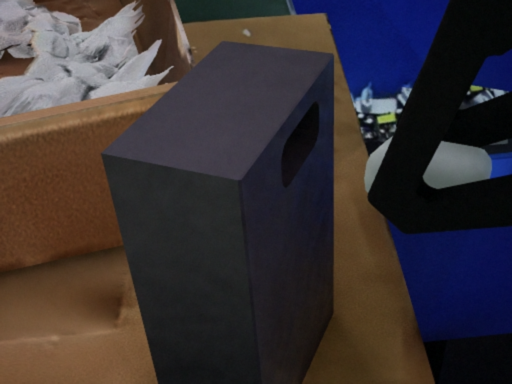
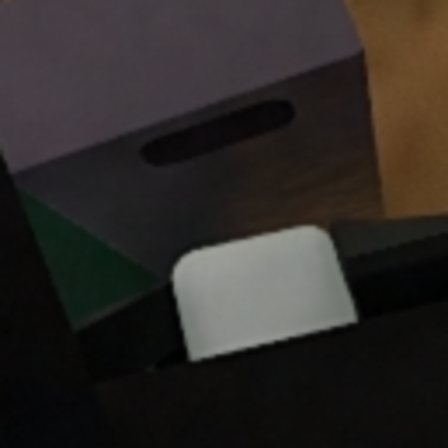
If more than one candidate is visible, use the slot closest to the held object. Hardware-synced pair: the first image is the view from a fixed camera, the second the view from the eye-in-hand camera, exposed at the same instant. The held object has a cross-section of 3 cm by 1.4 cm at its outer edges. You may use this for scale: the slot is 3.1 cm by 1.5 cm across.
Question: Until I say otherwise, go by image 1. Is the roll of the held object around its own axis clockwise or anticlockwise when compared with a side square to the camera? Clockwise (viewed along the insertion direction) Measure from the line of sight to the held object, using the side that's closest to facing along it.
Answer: Anticlockwise
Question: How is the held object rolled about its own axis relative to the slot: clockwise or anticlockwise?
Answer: Clockwise
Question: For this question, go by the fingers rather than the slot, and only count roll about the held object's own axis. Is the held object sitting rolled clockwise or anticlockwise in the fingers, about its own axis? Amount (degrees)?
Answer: 21° clockwise
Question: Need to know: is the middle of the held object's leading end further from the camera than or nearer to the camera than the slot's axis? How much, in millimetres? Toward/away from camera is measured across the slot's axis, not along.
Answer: 0.3 mm further
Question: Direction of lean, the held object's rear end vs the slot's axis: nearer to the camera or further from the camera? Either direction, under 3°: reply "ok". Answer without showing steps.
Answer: ok
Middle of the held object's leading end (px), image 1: [374, 162]
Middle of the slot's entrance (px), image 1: [301, 143]
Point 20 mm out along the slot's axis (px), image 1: [370, 154]
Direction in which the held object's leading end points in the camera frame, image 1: [-0.92, -0.20, 0.34]
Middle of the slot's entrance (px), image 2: [217, 134]
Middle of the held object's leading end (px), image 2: [245, 242]
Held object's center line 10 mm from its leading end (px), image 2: [261, 295]
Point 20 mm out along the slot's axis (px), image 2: [246, 231]
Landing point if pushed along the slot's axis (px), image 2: [215, 138]
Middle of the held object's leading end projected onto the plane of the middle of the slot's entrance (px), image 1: [300, 149]
